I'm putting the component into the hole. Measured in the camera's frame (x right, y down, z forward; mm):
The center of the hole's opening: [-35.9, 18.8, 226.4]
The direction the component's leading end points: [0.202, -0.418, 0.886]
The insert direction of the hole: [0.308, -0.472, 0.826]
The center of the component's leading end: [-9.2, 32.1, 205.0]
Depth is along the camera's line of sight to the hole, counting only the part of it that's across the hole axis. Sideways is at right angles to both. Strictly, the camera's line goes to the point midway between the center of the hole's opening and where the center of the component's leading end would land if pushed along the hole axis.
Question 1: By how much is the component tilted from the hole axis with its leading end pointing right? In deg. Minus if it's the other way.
-3
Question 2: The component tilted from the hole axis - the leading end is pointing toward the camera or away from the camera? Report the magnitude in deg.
away, 7 deg
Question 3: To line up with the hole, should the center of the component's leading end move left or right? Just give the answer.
left
